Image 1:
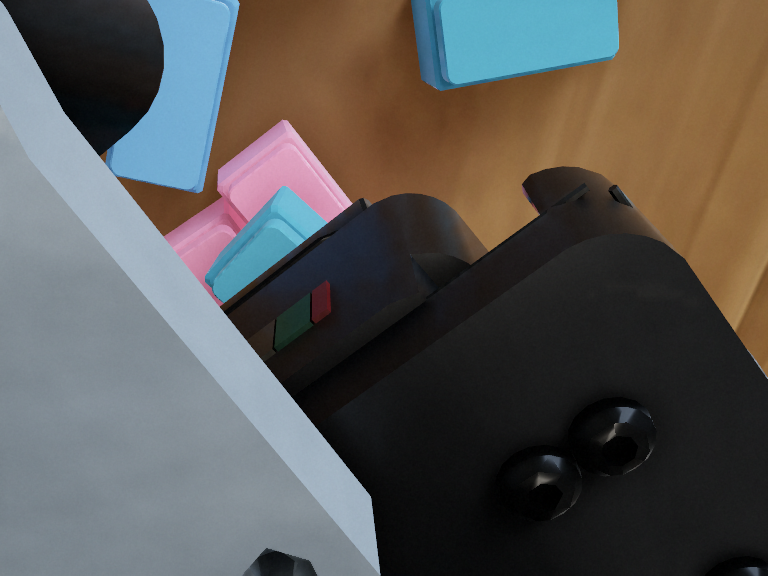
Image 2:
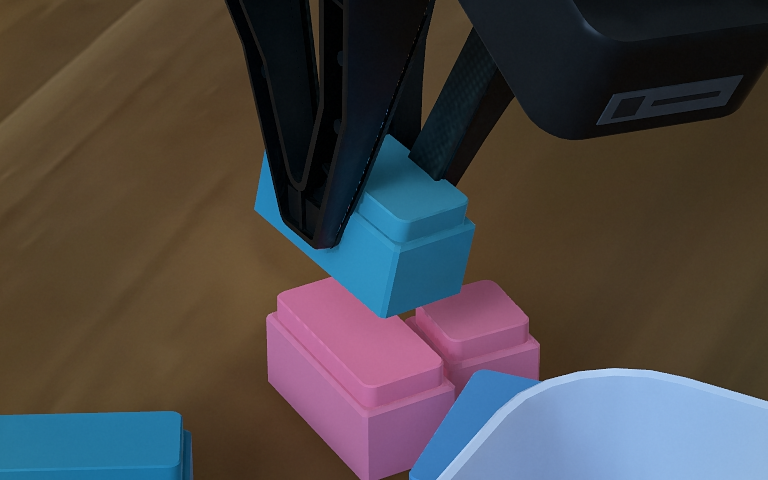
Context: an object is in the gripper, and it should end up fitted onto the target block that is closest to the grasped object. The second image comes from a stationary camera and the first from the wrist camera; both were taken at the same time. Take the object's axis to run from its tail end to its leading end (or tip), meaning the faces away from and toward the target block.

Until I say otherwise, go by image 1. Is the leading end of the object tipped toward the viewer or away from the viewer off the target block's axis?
Away
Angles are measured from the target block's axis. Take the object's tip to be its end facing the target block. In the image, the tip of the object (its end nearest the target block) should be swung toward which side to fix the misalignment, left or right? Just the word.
left
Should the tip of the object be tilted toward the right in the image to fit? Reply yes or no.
no
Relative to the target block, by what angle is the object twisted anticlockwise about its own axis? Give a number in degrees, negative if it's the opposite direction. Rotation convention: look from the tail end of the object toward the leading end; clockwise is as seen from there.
10.2
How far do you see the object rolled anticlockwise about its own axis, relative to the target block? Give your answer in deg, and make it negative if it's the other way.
10.2
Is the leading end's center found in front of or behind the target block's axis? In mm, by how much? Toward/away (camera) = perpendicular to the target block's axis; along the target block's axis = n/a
Behind, 7 mm
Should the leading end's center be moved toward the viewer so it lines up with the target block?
Yes
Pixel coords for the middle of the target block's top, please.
[312, 236]
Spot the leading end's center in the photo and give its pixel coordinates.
[326, 286]
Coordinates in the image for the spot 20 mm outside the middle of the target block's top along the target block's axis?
[322, 267]
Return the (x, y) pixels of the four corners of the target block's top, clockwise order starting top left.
[222, 194], [290, 141], [397, 276], [333, 324]
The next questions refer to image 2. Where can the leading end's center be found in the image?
[356, 250]
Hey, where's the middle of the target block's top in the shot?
[359, 327]
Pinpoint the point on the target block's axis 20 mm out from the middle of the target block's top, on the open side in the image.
[358, 238]
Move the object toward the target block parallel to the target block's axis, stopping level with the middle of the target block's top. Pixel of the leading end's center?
[356, 308]
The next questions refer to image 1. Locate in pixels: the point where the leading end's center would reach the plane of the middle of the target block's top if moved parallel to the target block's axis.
[319, 265]
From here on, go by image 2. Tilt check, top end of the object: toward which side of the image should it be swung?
Left
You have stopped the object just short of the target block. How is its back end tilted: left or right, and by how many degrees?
Right, 10.1°
